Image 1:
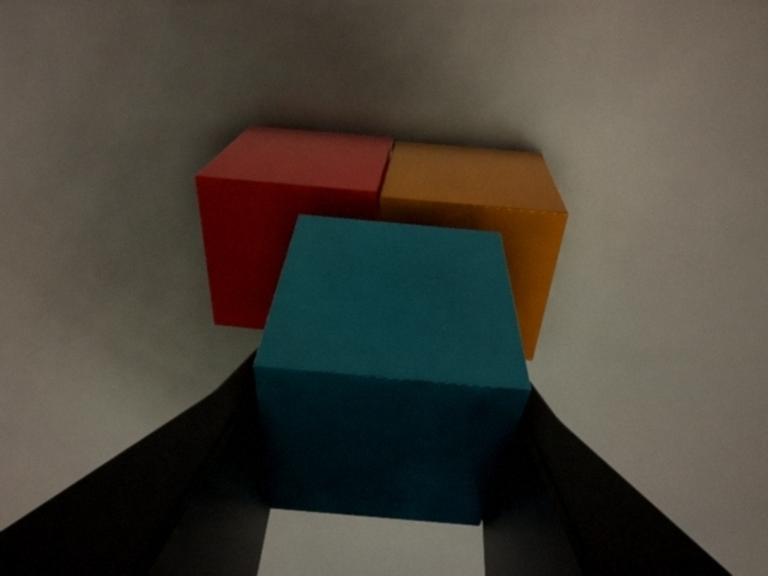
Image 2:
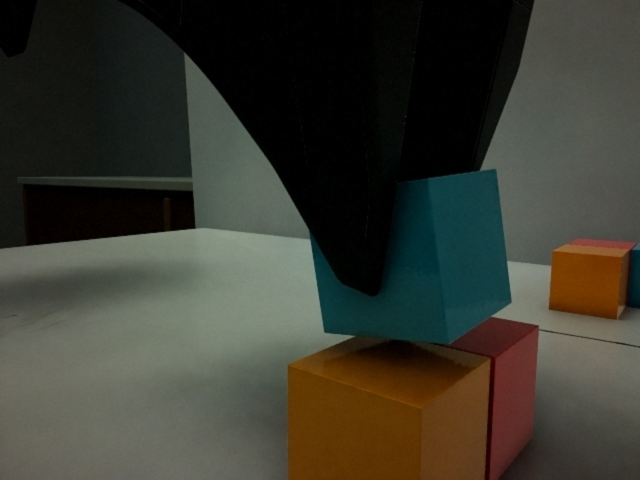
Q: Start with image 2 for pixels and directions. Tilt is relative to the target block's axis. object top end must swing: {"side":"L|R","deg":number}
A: {"side":"R","deg":8.9}

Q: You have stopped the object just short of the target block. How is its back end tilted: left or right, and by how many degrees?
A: Left, 8.9°

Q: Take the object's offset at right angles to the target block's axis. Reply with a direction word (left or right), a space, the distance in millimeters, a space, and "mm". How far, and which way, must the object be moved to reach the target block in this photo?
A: left 7.4 mm

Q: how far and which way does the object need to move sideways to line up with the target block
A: 7.4 mm left

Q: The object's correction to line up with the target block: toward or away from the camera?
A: Toward

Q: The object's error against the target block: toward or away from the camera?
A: Away

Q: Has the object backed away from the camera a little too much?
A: Yes
